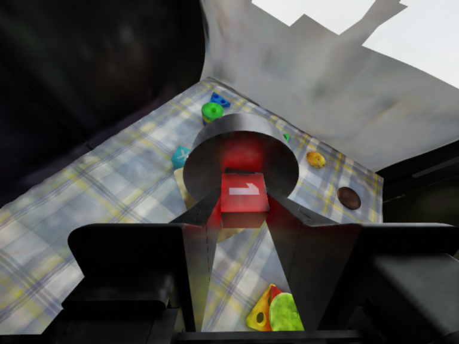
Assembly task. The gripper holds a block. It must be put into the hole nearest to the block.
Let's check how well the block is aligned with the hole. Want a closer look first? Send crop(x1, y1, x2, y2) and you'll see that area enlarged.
crop(190, 140, 300, 250)
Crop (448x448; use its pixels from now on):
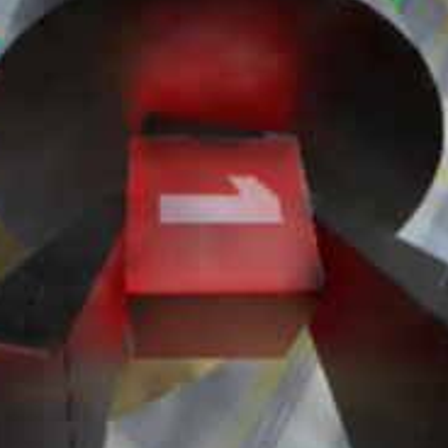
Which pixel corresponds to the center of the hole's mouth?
(203, 180)
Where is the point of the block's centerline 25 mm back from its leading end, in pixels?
(215, 306)
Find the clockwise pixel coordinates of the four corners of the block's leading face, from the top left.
(130, 135), (297, 136), (269, 222), (133, 222)
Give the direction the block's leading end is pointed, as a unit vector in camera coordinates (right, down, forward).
[-0.01, -0.78, 0.63]
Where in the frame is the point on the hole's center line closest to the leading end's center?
(204, 193)
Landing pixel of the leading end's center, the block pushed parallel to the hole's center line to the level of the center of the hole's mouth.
(206, 170)
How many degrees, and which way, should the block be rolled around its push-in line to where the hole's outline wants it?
10.6° clockwise.
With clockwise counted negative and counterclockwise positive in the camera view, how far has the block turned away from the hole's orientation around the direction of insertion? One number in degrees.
+10.6°
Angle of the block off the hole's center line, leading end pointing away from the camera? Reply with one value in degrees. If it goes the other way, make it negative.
-10.7
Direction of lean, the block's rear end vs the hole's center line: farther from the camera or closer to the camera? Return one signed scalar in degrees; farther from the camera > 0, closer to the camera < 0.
10.7
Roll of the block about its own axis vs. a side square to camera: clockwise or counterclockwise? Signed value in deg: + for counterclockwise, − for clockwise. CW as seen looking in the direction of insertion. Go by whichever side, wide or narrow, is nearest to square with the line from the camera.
-6.5
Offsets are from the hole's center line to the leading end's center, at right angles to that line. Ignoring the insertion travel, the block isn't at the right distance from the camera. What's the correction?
Move it farther from the camera.
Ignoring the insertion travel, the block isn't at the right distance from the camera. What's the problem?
It's too close to the camera.
